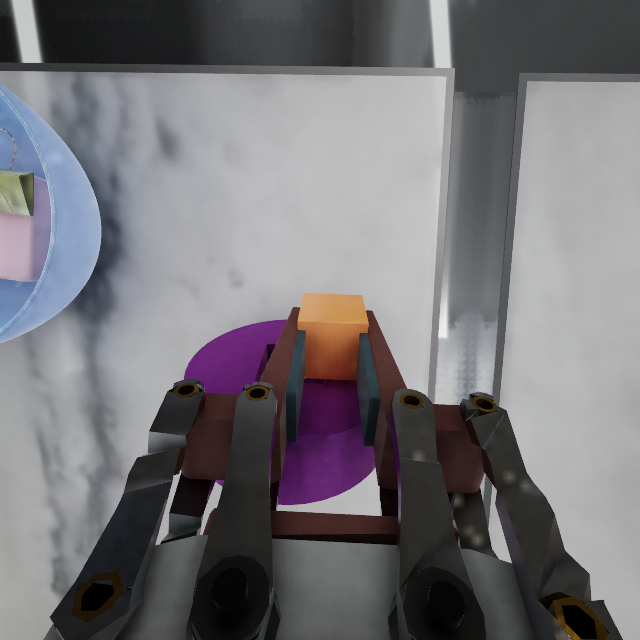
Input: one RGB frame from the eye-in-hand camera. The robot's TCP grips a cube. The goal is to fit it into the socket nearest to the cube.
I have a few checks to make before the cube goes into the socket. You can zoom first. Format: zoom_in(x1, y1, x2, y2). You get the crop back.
zoom_in(190, 210, 420, 440)
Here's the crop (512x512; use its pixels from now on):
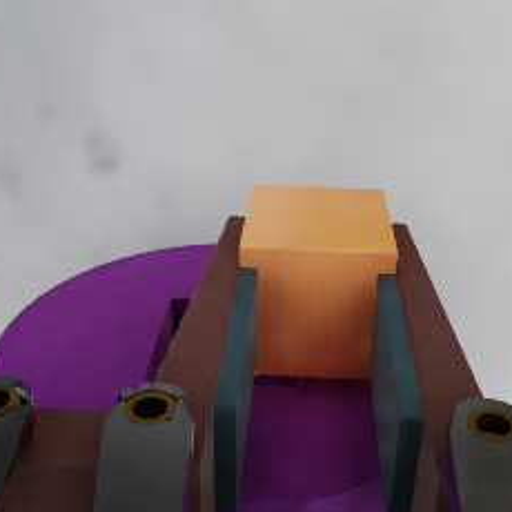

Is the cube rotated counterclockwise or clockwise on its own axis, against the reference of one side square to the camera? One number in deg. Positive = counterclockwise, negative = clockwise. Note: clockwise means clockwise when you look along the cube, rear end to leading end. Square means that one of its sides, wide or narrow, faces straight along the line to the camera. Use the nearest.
1.3

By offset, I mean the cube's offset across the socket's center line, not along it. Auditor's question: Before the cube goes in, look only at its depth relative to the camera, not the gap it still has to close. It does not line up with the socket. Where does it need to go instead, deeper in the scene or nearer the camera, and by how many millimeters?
Deeper in the scene, 1 mm

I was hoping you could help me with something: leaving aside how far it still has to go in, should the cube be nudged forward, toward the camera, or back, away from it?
back
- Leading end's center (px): [312, 335]
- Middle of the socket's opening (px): [229, 338]
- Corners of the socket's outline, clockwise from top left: [170, 298], [300, 303], [299, 386], [143, 381]
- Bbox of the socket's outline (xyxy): [143, 298, 300, 386]
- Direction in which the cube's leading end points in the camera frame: [-0.03, 0.90, 0.44]
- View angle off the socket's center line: 57.4 deg
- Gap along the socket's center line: 2 mm
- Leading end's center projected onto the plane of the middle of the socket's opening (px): [311, 343]
